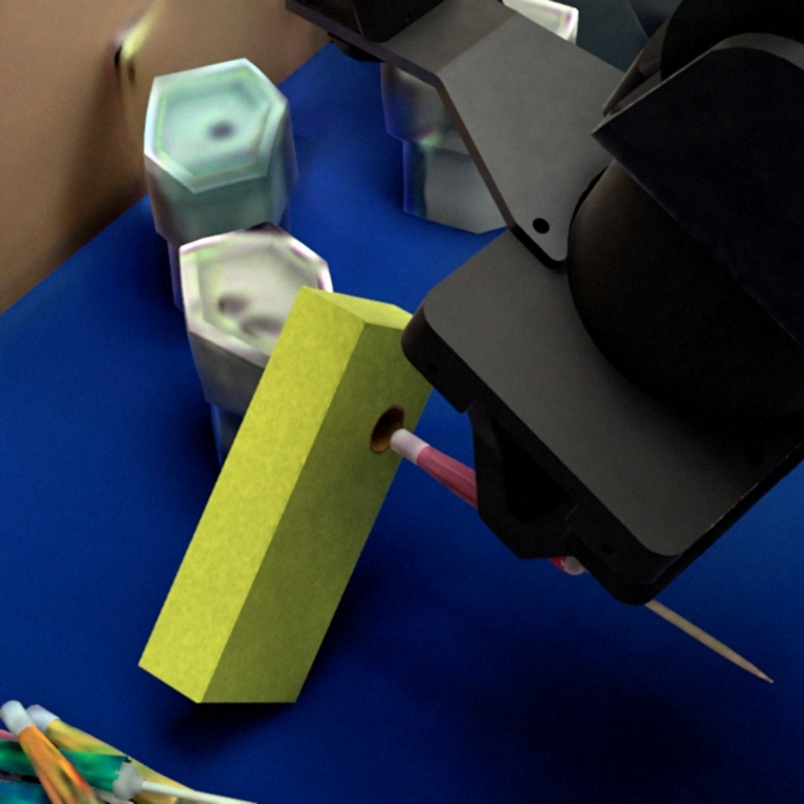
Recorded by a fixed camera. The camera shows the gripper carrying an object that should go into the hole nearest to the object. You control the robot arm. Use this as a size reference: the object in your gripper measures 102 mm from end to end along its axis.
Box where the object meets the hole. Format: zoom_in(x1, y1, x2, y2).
zoom_in(320, 370, 500, 550)
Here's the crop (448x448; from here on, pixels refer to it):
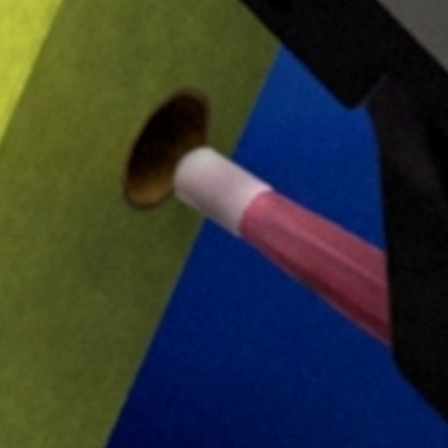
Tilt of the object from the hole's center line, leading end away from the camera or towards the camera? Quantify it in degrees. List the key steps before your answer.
Leading end at [184, 167]
20 mm back along its center line: [359, 280]
If it were straight, that would be at [360, 264]
The difference has a component of 7.7 px away from the camera
At about 5.5 px/mm, that's 7.7 / 5.5 = 1.4 mm
Its back end leans asin(1.4 / 20) = 4° that way, so its leading end points towards the camera
Answer: 4 degrees towards
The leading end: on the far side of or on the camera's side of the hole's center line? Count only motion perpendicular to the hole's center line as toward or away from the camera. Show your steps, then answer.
Leading end at [184, 167], hole at [166, 148]
Gap along the axis ≈ 1.6 mm
Pushed straight in, it lands at [171, 159]
Its miss has a component of 9.2 px away from the camera
Scale that way ≈ 5.71 px/mm
Offset = 9.2 / 5.71 = 1.6 mm
Answer: far side
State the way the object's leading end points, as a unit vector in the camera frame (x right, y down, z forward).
[-0.76, -0.49, 0.44]
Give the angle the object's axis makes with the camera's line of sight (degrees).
64
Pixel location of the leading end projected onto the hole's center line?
[180, 156]
